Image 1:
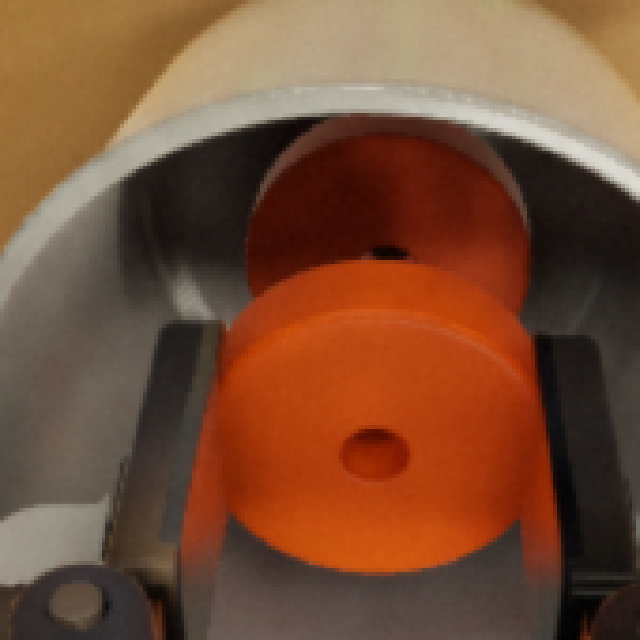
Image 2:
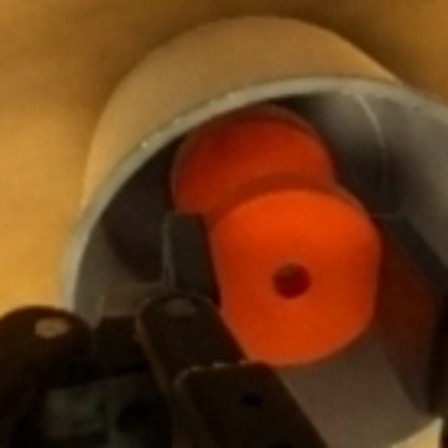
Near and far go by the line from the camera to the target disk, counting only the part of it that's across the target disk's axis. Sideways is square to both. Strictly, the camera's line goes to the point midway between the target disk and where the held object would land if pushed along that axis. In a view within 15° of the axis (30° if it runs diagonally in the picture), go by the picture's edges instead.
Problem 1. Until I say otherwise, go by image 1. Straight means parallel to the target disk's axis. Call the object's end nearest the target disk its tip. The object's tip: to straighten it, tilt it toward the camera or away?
Away, by 5°.

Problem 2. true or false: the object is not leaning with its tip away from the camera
true

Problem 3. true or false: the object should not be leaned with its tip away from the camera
false
